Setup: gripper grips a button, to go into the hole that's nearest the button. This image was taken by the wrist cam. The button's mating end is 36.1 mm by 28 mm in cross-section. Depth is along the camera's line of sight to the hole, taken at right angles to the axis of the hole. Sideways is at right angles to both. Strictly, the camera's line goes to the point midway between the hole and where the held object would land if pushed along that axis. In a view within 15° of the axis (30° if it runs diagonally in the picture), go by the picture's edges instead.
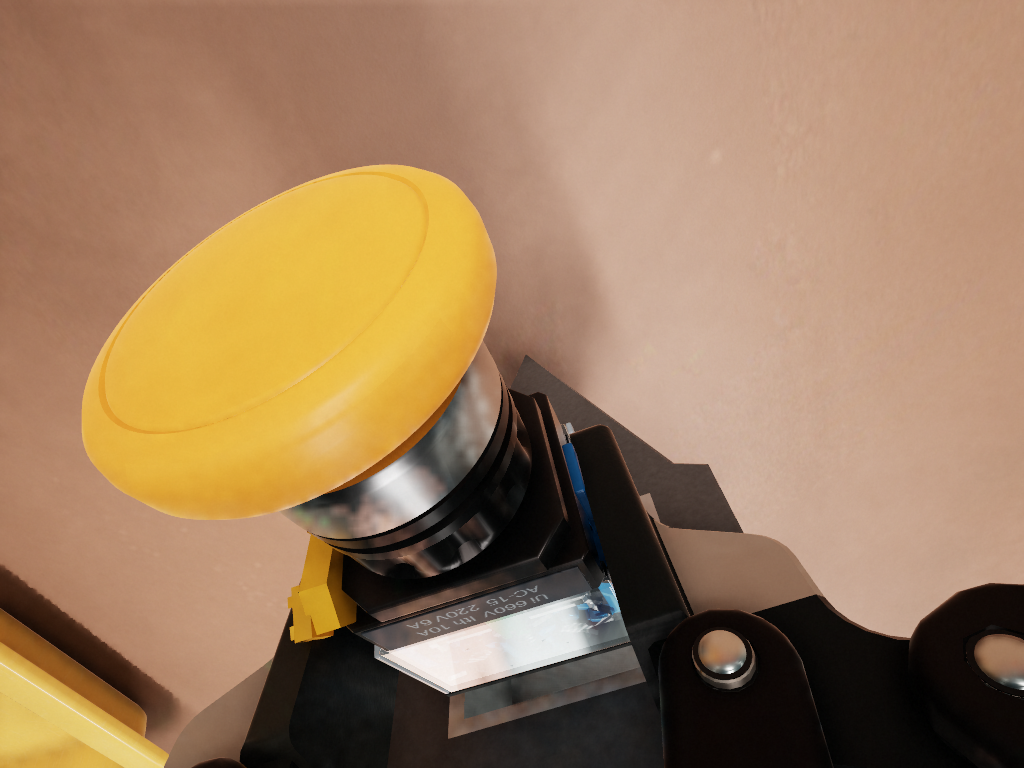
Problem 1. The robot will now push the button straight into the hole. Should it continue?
No. Tilt the button's rear end 15 degrees away from the camera, pivoting on its leading end. Shift the button 2.6 mm right. Then guide it straight in.
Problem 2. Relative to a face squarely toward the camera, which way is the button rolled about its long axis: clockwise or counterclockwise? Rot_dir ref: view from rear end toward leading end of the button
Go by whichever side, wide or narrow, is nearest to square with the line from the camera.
clockwise
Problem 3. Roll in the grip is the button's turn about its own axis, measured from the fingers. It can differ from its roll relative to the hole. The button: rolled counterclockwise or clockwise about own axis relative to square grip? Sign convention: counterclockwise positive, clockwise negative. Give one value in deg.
-1
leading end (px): (532, 589)
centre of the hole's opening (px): (559, 603)
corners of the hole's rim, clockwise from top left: (467, 567), (638, 506), (686, 653), (464, 719)
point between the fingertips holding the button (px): (482, 511)
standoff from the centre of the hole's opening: 7.6 mm
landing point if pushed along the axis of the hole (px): (548, 611)
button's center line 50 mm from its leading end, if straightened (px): (386, 391)
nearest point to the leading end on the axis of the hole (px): (543, 580)
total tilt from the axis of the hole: 15 degrees
